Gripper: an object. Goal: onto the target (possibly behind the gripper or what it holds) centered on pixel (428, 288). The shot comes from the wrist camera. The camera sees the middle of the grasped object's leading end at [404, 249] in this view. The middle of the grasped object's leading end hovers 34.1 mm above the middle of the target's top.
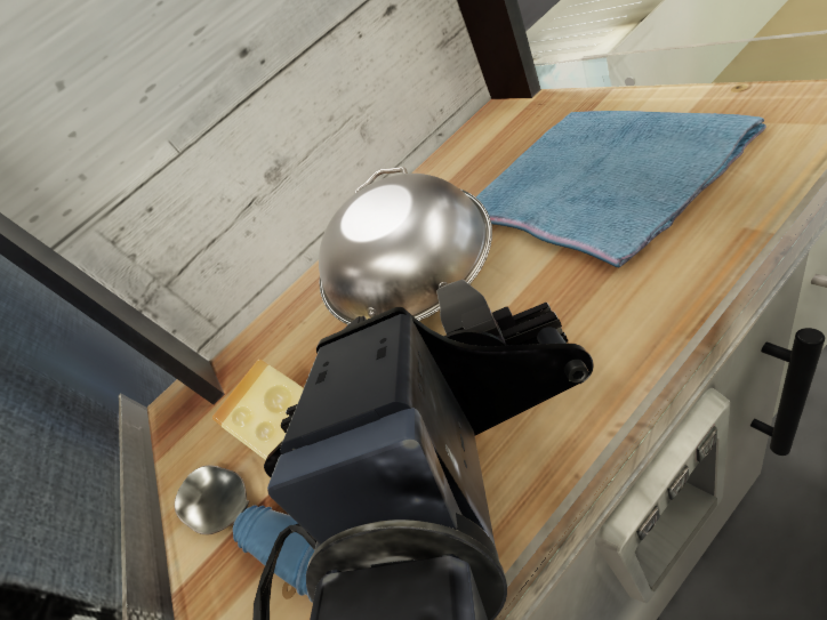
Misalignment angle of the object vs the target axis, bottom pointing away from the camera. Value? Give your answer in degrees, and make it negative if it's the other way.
6.8
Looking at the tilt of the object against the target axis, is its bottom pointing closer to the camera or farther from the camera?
Farther
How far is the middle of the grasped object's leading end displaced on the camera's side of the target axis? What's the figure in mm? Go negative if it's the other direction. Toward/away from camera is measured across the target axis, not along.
2.3
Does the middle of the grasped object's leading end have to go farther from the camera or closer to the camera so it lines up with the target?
Farther
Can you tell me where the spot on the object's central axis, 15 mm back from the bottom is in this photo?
[392, 230]
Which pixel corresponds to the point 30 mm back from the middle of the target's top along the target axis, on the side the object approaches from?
[405, 253]
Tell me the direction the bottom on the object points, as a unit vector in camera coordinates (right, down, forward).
[0.42, 0.57, 0.70]
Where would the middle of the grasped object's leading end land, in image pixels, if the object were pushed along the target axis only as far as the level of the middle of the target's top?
[430, 290]
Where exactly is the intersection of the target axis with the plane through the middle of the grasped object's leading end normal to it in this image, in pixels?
[402, 247]
